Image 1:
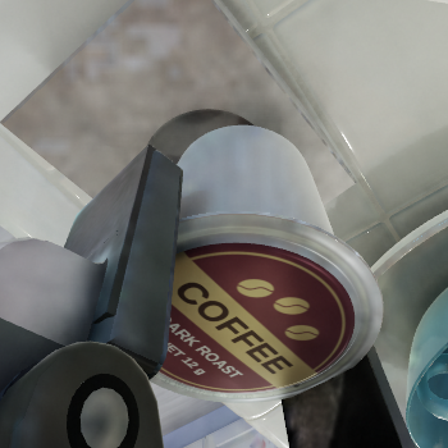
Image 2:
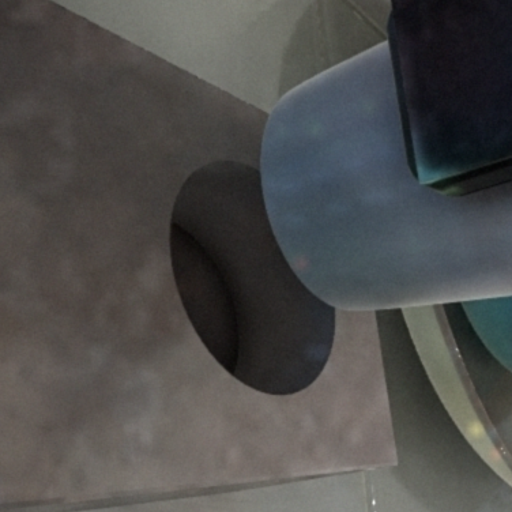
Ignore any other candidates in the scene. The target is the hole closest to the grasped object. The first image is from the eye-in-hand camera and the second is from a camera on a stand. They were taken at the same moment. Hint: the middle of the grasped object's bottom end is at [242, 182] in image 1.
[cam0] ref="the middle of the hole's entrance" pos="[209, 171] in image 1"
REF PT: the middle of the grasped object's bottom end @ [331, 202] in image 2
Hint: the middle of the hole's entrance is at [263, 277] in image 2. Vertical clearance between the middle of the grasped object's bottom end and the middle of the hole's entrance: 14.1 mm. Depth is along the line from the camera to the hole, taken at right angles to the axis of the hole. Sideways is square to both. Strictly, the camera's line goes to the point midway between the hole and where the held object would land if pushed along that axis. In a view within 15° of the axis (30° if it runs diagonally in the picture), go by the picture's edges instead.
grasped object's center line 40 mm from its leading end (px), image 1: [240, 301]
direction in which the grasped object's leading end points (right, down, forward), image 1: [0.00, -0.49, 0.87]
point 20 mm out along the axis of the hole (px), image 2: [357, 243]
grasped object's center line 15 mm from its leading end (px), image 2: [407, 180]
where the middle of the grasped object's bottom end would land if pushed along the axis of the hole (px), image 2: [267, 227]
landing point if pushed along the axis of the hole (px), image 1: [239, 159]

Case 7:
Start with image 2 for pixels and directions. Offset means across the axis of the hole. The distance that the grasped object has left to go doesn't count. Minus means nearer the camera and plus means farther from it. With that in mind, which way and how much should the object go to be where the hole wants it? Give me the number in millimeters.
-6.7 mm

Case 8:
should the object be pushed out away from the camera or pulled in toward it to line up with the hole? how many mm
pulled in toward the camera, 6.7 mm

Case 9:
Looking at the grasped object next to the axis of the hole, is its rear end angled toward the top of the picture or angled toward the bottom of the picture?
down

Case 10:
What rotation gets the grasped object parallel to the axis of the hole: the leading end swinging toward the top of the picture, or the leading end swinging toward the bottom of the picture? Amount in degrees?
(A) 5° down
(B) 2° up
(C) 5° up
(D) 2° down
A

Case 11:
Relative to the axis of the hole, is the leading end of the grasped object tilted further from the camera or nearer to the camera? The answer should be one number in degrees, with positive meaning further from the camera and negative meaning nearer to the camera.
3

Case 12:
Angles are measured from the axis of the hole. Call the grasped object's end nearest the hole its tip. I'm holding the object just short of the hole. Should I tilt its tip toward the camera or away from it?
Toward the camera.
